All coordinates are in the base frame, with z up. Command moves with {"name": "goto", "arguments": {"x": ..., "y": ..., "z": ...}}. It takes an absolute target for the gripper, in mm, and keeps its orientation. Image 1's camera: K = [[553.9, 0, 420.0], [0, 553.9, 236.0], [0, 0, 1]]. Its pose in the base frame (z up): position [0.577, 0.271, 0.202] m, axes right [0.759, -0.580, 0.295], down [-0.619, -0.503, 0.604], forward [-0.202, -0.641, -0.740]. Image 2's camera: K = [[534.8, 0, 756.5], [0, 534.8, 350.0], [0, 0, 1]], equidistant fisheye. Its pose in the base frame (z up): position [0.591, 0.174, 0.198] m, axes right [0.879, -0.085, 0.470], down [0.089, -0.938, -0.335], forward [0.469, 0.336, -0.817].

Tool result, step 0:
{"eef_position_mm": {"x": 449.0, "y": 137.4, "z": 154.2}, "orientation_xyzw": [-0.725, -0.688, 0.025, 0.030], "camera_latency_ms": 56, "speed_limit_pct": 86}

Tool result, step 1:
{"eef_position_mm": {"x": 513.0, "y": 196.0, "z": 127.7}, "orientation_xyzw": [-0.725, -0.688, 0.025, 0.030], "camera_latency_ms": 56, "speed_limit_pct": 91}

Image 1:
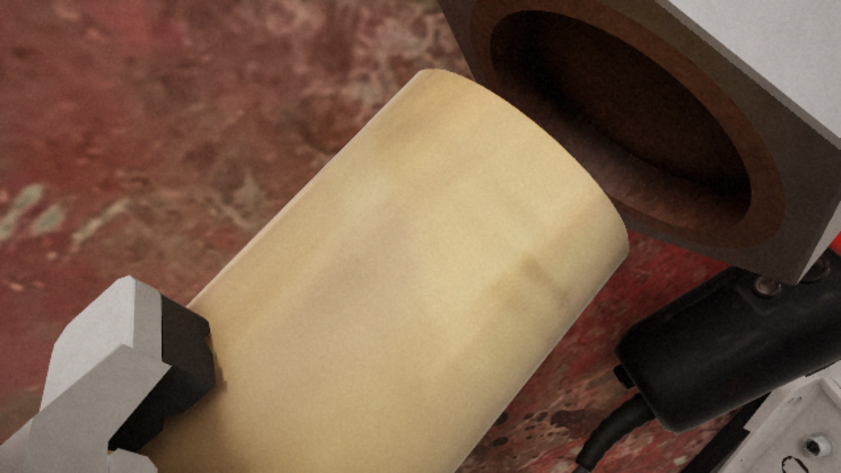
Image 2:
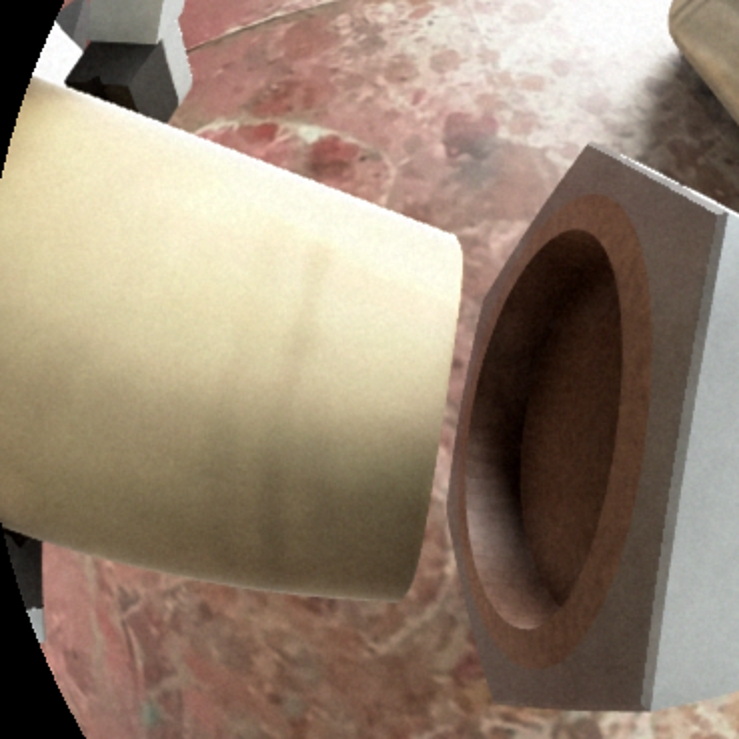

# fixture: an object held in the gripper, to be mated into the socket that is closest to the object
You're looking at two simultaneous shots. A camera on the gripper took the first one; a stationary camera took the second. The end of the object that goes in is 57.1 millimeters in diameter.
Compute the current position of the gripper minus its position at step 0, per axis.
{"x": 64.0, "y": 58.6, "z": -26.5}
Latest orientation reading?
[-0.725, -0.688, 0.025, 0.030]
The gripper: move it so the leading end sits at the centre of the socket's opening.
{"name": "goto", "arguments": {"x": 530.2, "y": 194.8, "z": 134.1}}
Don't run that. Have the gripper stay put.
{"name": "goto", "arguments": {"x": 513.0, "y": 196.0, "z": 127.7}}
